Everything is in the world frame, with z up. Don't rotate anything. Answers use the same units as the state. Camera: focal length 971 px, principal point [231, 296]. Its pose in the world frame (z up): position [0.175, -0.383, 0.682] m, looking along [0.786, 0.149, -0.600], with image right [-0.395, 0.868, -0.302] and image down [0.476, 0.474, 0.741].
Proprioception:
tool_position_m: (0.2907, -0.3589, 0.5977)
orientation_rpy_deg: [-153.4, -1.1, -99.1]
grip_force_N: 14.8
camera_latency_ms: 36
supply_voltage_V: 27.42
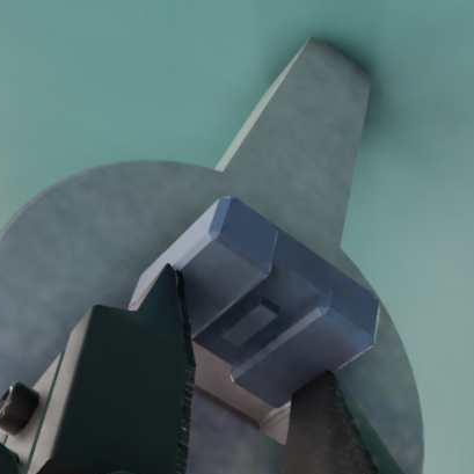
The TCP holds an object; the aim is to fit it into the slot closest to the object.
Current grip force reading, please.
14.8 N
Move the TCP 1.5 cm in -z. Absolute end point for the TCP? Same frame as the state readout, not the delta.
(0.2907, -0.3589, 0.5827)
